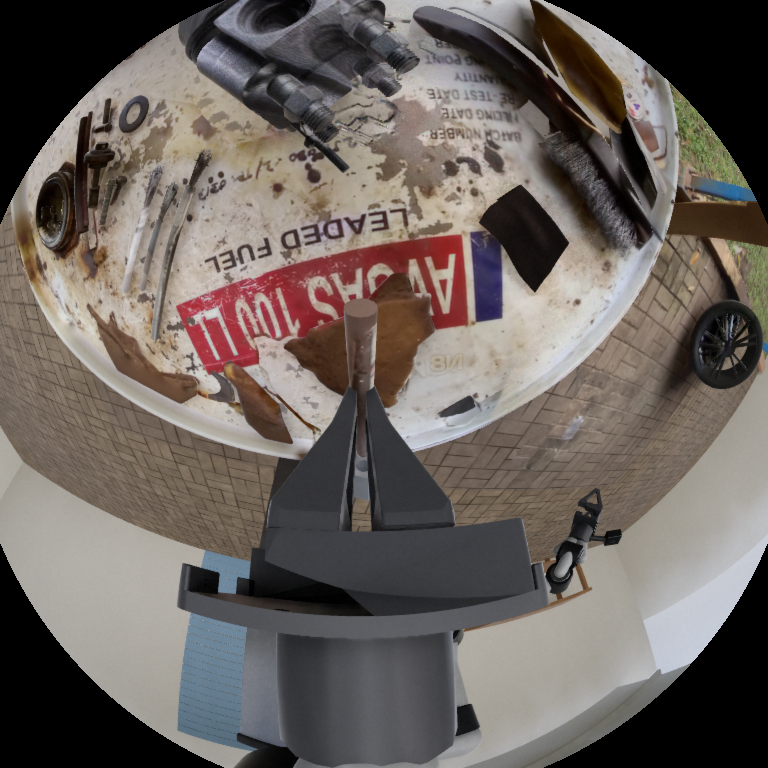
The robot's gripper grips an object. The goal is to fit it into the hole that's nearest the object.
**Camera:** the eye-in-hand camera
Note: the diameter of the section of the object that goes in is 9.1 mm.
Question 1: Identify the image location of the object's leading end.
(362, 452)
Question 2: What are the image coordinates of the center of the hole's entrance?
(363, 465)
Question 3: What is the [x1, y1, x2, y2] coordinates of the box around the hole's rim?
[356, 460, 370, 471]
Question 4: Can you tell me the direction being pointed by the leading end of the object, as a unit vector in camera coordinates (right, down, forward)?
[-0.05, 0.65, 0.76]
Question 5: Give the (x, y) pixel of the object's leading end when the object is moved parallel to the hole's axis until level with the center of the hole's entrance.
(363, 465)
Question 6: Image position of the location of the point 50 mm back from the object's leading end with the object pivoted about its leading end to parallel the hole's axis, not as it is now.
(361, 389)
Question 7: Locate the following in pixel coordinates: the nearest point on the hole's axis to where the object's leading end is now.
(363, 452)
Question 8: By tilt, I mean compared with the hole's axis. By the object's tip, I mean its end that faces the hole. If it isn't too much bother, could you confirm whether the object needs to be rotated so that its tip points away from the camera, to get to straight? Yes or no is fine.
No
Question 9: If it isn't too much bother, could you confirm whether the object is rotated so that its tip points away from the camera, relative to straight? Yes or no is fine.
Yes
